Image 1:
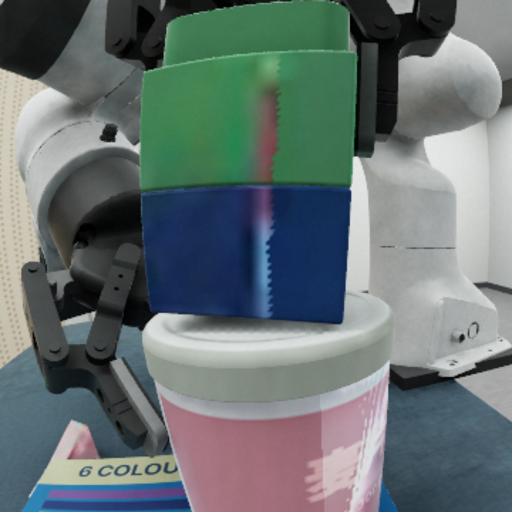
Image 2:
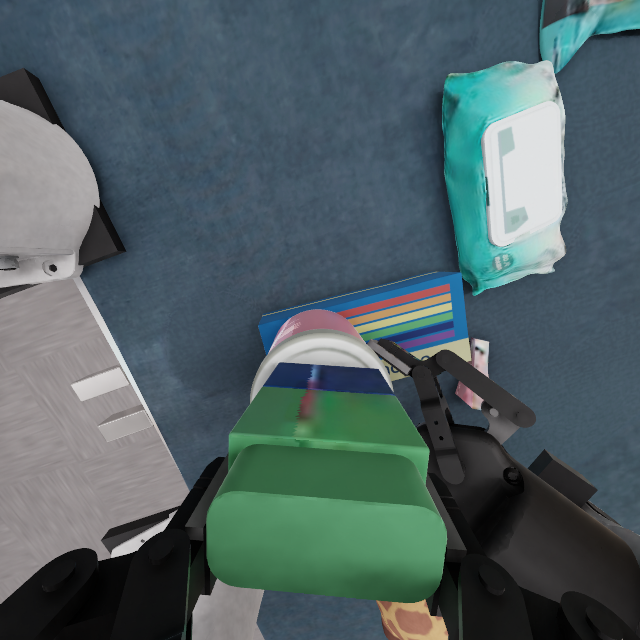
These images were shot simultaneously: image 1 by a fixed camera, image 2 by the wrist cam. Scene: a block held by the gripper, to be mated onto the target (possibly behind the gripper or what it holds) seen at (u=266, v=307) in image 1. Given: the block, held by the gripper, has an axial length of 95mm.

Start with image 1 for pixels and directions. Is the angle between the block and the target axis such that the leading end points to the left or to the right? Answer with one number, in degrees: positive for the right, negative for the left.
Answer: -3
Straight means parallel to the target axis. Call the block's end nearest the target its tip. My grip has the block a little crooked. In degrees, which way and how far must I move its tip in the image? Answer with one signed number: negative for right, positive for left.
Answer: -3°
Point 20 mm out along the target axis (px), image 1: (262, 254)
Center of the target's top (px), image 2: (323, 405)
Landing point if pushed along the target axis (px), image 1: (263, 307)
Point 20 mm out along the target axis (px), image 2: (325, 424)
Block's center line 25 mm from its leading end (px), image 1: (262, 222)
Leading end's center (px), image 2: (325, 412)
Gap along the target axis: 6.8 mm
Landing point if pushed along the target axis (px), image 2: (324, 406)
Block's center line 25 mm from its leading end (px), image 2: (324, 436)
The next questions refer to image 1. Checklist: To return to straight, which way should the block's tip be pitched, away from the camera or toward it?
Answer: The tip should be pitched 6° toward the camera.
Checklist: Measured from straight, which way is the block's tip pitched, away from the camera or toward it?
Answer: The tip is pitched 6° away from the camera.
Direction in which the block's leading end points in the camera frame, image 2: [0.04, -0.12, 0.99]
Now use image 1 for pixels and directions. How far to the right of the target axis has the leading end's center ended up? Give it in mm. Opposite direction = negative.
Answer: -1.1
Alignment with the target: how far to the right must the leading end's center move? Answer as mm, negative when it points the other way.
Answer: 1.1
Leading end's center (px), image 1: (262, 289)
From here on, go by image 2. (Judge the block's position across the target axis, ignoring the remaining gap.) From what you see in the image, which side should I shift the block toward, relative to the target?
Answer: The left
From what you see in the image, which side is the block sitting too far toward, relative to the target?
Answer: The right
